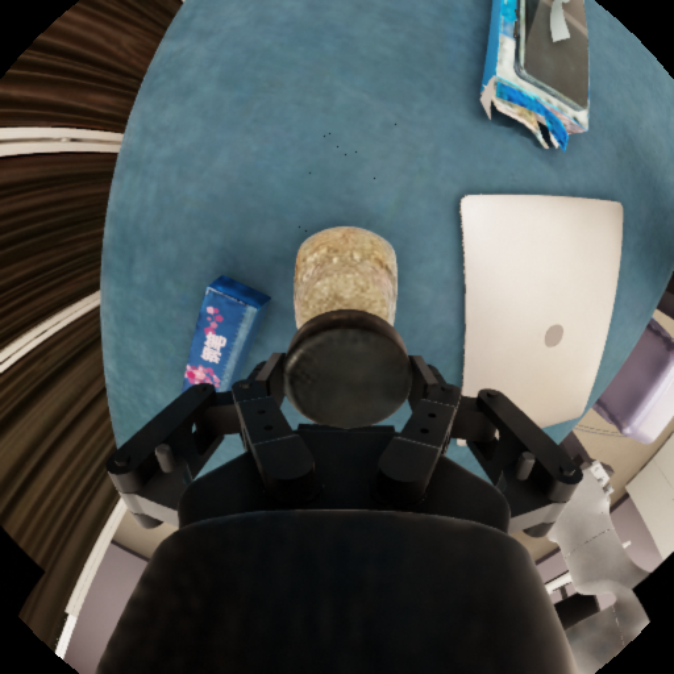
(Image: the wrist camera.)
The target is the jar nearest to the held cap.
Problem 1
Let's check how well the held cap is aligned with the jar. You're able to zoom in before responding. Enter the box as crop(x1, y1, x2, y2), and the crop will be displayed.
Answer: crop(250, 220, 480, 450)
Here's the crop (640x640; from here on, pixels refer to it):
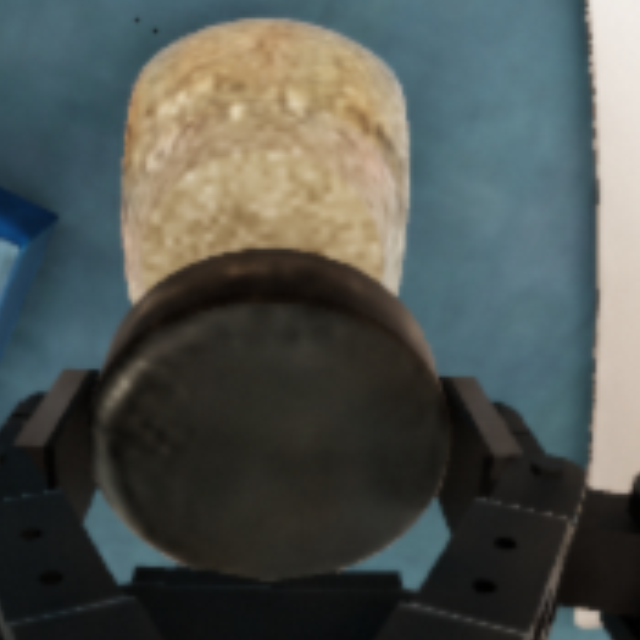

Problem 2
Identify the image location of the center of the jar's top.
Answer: (262, 268)

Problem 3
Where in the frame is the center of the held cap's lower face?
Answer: (269, 400)

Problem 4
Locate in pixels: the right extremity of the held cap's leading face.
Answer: (434, 404)

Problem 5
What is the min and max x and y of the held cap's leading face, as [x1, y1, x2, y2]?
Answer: [103, 247, 435, 521]

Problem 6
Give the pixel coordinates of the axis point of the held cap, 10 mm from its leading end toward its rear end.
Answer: (268, 431)

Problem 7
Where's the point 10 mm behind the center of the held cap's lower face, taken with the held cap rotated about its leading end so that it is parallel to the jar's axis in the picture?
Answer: (268, 429)

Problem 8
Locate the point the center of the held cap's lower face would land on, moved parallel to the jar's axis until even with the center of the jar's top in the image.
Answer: (271, 324)

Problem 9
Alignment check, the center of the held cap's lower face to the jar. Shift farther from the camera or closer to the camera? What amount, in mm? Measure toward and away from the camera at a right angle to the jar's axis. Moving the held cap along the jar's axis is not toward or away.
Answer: 14 mm closer

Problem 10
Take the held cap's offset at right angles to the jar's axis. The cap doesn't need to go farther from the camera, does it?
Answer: No, it doesn't.

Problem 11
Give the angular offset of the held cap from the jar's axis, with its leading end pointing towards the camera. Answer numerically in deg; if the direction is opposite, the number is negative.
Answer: 3

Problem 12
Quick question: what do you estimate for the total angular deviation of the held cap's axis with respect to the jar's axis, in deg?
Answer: 3
